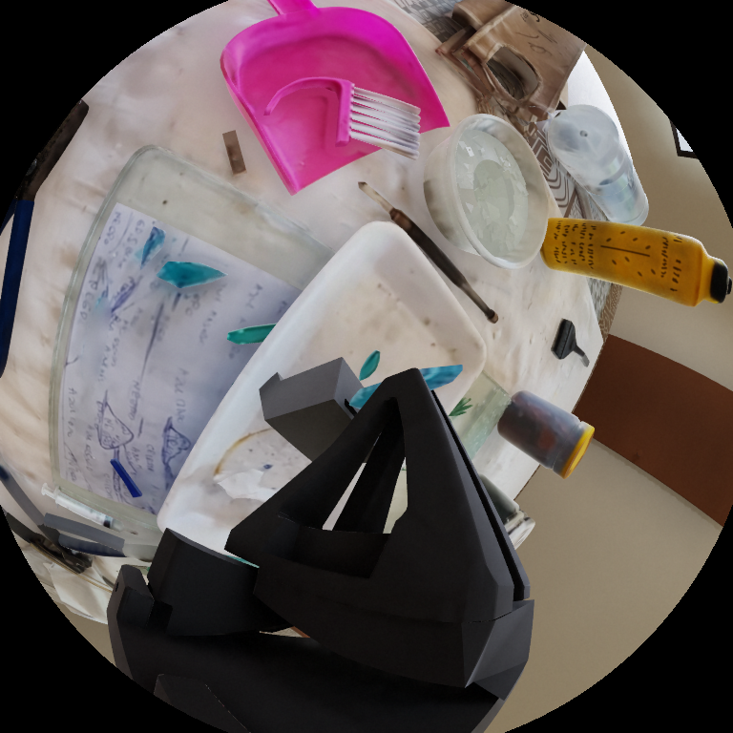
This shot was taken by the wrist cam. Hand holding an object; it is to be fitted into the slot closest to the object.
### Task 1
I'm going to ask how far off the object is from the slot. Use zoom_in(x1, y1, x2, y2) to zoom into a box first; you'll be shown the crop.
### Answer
zoom_in(310, 350, 410, 450)
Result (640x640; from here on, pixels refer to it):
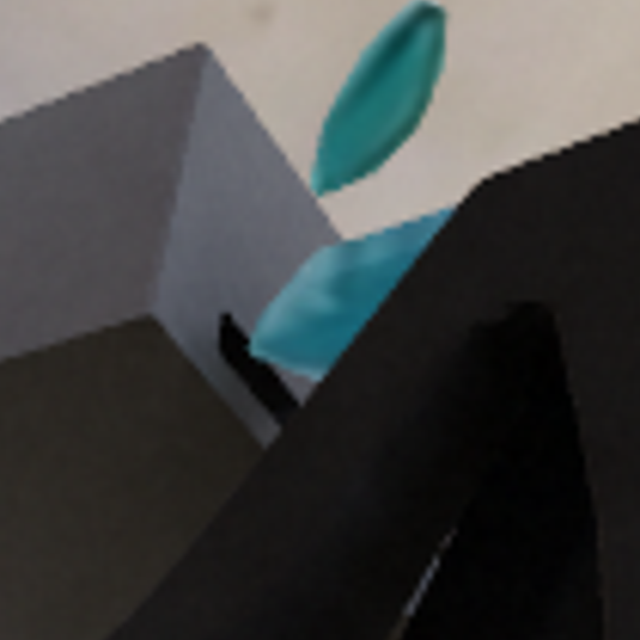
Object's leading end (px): (259, 343)
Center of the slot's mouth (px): (259, 377)
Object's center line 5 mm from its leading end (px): (316, 326)
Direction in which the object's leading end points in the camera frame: [-0.78, 0.30, 0.55]
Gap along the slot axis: 1.8 mm
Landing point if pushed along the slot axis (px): (237, 349)
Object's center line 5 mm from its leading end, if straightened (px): (324, 323)

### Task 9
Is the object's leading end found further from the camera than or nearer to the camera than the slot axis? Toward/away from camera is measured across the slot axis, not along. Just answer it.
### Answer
Nearer

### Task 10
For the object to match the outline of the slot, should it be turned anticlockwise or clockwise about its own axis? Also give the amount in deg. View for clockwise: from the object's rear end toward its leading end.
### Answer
0.9 degrees anticlockwise

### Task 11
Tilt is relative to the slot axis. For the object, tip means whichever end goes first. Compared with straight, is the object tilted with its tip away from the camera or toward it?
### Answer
It's tilted with its tip away from the camera.
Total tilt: 13.2 degrees
